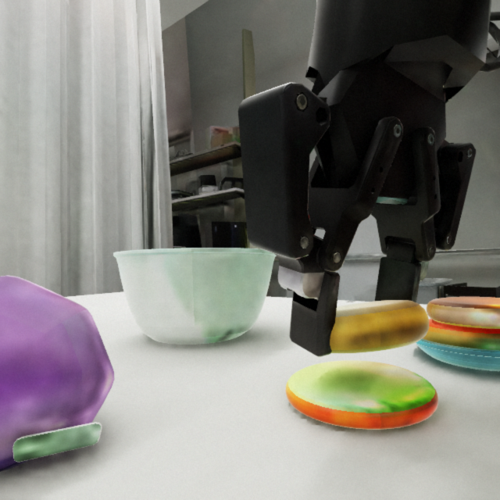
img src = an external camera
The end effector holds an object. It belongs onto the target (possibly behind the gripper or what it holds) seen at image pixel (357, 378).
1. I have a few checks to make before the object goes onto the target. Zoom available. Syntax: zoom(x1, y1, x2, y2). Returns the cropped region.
zoom(240, 240, 500, 500)
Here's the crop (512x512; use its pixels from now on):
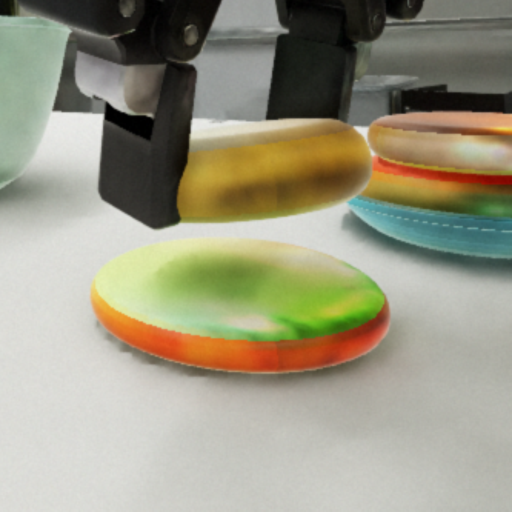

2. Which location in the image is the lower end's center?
x=242, y=206

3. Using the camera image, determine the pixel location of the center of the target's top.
x=232, y=273

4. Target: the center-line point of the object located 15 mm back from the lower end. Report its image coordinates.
x=231, y=146

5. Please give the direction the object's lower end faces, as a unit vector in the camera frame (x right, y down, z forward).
[0.12, 0.98, -0.15]

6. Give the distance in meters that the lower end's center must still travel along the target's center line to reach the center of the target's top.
0.0183 m

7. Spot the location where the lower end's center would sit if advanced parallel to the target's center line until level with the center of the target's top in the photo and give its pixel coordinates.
x=244, y=279

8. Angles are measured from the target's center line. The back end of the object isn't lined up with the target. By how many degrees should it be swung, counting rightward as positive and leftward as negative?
+7°

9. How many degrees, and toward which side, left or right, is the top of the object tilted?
7 degrees, left

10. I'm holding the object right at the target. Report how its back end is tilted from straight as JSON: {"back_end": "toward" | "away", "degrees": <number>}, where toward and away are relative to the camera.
{"back_end": "away", "degrees": 4}

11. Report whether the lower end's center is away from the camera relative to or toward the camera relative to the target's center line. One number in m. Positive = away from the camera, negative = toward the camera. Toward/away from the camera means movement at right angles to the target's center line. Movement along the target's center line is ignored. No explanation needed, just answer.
-0.0041

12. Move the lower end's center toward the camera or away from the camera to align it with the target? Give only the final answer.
away
